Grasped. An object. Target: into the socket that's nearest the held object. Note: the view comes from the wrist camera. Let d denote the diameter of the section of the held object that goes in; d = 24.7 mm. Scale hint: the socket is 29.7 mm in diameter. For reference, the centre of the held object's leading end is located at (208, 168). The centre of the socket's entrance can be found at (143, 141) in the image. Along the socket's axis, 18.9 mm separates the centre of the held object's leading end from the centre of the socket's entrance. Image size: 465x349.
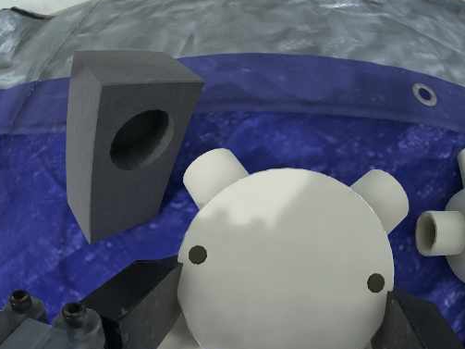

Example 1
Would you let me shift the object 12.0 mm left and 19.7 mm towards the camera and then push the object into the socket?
No. Swing the object's back end 9° right and 4° away from the camera, pivoting on its leading end. Then make that move, and guide it straight in.
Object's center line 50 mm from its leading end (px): (276, 267)
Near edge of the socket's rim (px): (124, 123)
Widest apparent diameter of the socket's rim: 74 px
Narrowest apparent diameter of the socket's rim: 47 px
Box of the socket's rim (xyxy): [109, 109, 174, 170]
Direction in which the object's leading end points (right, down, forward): [-0.53, -0.74, 0.42]
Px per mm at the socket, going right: 2.5
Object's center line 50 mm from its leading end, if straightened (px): (292, 254)
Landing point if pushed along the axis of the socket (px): (182, 142)
